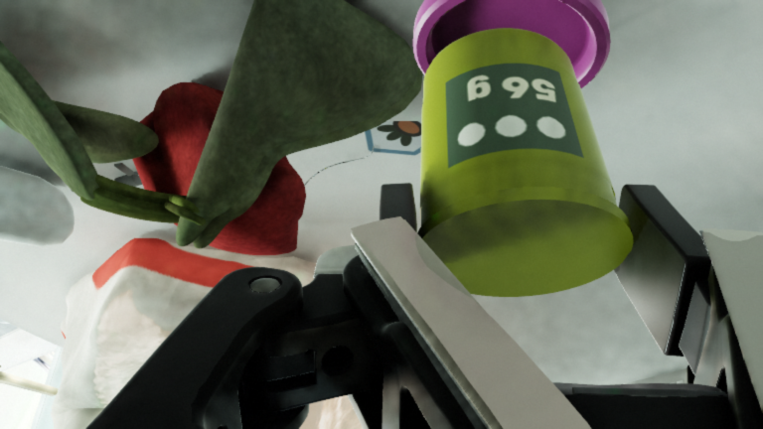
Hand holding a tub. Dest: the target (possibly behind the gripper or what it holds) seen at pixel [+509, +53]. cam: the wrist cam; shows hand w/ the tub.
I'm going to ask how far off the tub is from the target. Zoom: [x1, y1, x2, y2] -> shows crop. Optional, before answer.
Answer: [320, 0, 660, 340]
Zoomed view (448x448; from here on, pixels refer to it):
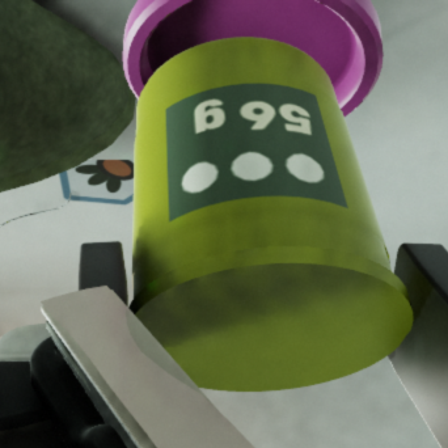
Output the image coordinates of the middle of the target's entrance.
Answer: (249, 70)
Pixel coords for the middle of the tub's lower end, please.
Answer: (233, 103)
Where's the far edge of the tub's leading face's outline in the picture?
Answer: (231, 162)
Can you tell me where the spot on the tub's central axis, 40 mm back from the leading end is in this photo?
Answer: (250, 286)
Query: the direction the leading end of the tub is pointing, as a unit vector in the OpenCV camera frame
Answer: [0.00, -0.87, 0.50]
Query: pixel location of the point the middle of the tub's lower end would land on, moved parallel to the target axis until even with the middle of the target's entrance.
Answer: (235, 66)
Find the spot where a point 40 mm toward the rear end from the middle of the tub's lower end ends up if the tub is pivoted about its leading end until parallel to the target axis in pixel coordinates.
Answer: (224, 288)
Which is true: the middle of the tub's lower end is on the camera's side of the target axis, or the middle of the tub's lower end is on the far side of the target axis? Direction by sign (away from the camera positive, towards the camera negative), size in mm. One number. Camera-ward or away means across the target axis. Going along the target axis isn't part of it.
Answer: -1.2
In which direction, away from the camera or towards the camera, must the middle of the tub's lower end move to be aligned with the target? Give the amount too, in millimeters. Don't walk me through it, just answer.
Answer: Away, 1.2 mm
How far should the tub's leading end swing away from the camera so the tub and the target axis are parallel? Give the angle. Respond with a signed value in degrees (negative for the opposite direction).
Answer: -1
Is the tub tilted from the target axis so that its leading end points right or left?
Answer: Left
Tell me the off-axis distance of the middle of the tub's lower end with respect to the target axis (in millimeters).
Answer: 3.1 mm
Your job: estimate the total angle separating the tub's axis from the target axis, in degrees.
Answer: 6 deg
